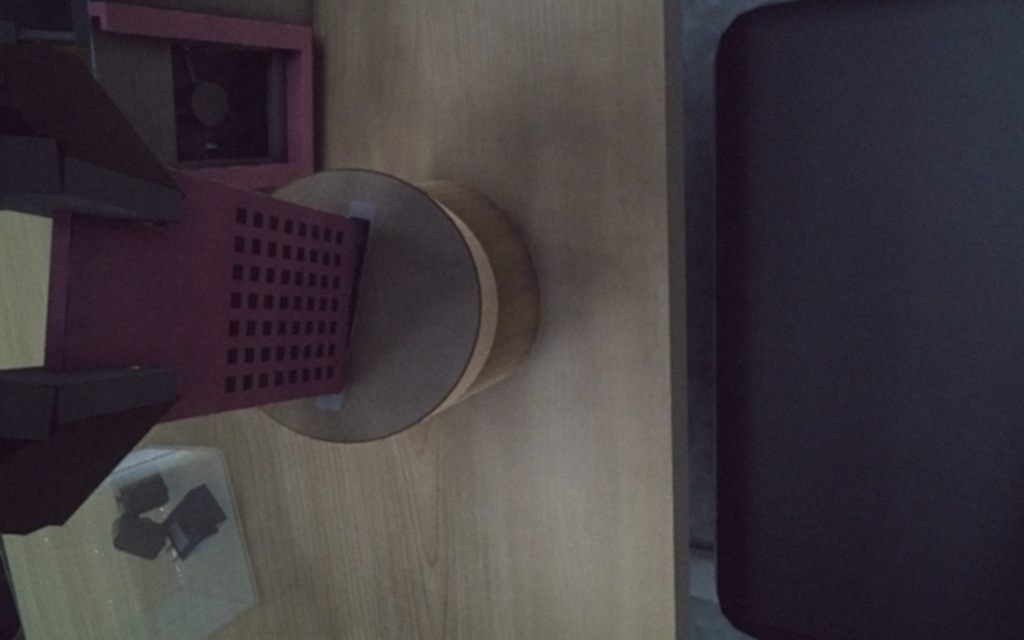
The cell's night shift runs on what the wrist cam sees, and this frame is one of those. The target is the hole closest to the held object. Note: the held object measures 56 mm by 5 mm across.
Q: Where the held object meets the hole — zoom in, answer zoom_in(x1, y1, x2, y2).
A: zoom_in(20, 60, 510, 550)
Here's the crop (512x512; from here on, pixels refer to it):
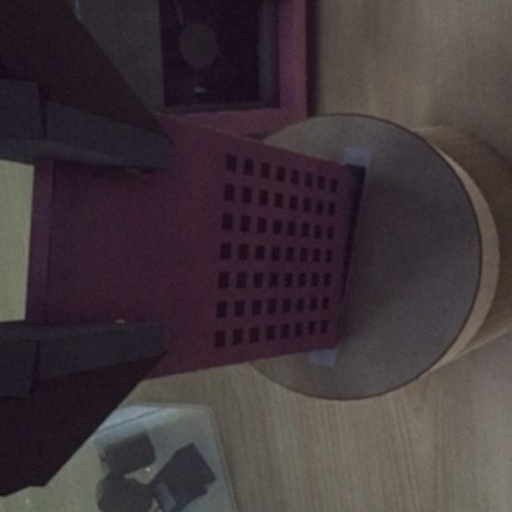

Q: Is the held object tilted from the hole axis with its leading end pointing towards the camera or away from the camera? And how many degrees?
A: Towards, 10°

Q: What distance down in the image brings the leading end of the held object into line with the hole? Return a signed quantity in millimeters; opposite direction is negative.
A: 0.1

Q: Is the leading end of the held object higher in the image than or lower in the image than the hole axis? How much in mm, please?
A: Higher, 0.1 mm

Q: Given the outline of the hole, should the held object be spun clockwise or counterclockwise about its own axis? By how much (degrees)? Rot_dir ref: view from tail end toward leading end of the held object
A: Clockwise, 6°

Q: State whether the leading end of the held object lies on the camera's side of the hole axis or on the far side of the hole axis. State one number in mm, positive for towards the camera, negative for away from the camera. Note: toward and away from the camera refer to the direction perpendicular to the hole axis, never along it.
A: 0.1

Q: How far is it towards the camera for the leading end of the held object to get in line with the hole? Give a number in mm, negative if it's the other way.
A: -0.1
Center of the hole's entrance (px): [339, 256]
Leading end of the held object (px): [339, 256]
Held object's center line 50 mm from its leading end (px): [242, 251]
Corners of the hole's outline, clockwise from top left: [344, 163], [367, 166], [334, 350], [312, 346]
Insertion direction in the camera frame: [0.11, 0.00, 0.99]
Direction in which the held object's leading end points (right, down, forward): [0.28, 0.01, 0.96]

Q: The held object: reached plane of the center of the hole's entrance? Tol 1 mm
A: Yes
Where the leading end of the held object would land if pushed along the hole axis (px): [340, 256]
